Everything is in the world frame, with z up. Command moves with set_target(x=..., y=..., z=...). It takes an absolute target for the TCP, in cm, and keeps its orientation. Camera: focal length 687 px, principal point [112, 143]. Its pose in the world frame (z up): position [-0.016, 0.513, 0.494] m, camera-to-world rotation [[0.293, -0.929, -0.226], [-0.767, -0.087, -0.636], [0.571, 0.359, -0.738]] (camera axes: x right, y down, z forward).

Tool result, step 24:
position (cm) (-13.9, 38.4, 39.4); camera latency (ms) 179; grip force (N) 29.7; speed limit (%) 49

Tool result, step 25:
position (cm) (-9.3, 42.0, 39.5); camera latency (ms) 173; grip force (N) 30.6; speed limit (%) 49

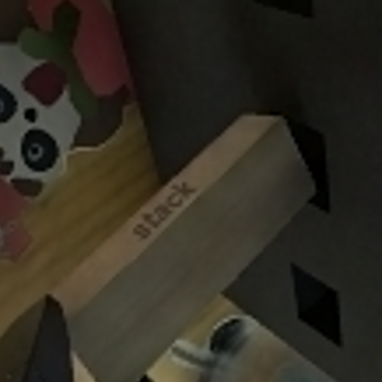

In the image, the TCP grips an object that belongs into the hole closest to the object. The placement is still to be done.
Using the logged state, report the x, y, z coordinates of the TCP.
(-9.3, 42.0, 39.5)
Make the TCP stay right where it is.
set_target(x=-9.3, y=42.0, z=39.5)
